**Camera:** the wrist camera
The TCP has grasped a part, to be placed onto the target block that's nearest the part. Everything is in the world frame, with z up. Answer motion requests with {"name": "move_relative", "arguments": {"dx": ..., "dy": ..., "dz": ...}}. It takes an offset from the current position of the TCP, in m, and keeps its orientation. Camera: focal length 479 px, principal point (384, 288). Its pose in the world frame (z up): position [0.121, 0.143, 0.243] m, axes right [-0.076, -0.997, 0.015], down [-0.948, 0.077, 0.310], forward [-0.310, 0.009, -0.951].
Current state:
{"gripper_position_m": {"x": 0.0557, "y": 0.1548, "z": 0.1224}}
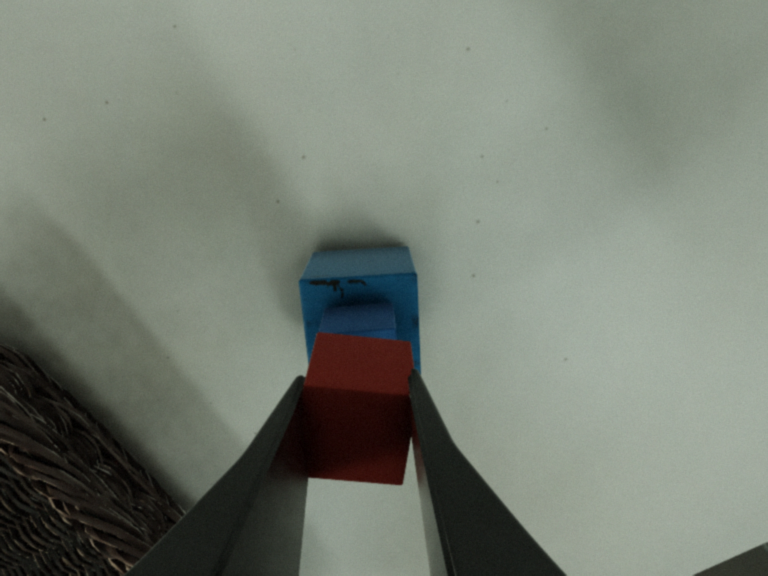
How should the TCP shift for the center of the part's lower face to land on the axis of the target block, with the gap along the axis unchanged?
{"name": "move_relative", "arguments": {"dx": -0.0122, "dy": 0.0019, "dz": 0.0000}}

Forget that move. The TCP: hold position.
{"name": "move_relative", "arguments": {"dx": 0.0000, "dy": 0.0000, "dz": 0.0000}}
